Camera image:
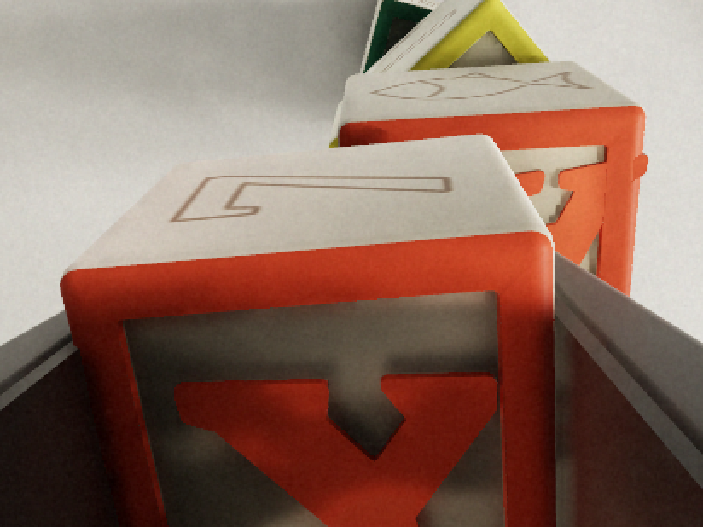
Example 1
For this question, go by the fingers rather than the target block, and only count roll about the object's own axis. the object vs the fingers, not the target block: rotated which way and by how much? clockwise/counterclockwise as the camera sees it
counterclockwise, 2°

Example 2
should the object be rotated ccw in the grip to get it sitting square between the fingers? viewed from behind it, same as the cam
no

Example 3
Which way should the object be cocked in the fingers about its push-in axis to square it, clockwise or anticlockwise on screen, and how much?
clockwise, 2°

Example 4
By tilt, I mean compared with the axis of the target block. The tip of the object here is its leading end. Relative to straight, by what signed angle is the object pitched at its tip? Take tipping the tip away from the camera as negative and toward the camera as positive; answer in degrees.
-2°

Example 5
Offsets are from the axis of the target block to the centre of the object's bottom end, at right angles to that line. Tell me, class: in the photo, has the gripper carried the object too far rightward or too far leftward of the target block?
It has carried it too far leftward.

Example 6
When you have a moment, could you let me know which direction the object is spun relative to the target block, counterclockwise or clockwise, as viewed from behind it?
Counterclockwise
